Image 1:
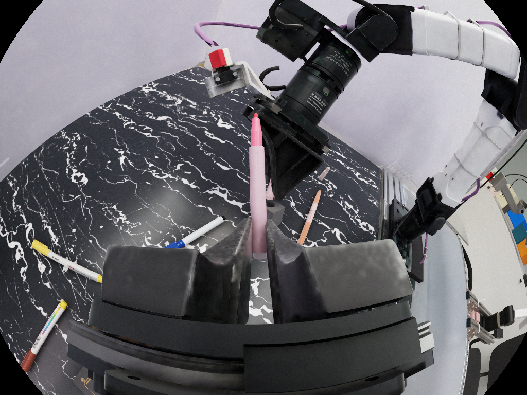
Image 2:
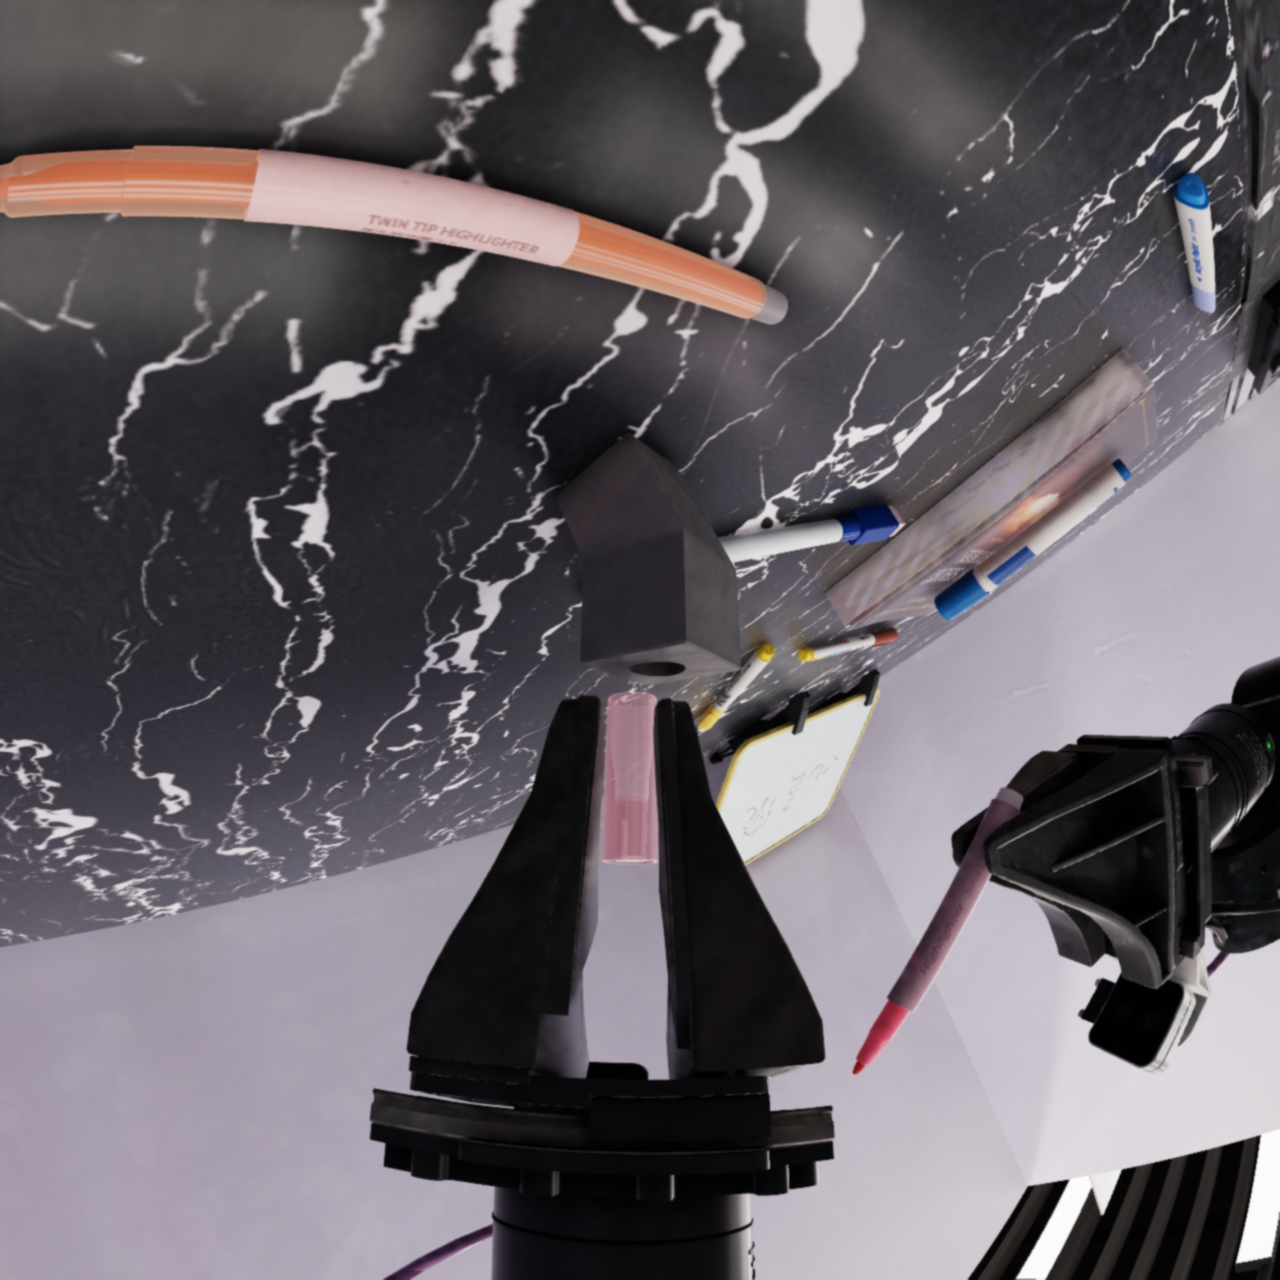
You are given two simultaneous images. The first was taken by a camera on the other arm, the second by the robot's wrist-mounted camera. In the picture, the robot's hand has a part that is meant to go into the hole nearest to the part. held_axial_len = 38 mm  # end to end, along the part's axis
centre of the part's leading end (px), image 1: (268, 197)
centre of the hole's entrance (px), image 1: (269, 204)
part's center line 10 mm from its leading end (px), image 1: (270, 191)
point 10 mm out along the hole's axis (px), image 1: (271, 198)
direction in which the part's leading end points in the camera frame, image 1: [-0.30, 0.85, 0.43]
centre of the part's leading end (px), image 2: (633, 699)
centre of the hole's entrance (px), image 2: (657, 669)
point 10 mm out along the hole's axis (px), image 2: (658, 710)
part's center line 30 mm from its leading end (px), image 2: (631, 825)
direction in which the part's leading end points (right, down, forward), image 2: [0.01, -0.91, 0.42]
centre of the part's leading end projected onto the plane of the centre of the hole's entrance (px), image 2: (633, 670)
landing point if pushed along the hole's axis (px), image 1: (267, 202)
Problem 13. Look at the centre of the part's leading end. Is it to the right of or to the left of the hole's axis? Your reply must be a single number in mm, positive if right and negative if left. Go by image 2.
-6
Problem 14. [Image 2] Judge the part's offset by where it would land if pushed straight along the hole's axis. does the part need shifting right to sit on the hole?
yes
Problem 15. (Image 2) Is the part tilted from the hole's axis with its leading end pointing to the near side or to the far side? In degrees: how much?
far side, 7°
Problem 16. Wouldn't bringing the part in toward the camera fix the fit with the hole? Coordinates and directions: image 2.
Yes
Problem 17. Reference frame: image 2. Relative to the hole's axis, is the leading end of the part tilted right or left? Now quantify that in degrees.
right, 1°
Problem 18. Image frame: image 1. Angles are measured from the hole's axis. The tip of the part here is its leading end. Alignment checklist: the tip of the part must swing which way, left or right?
right
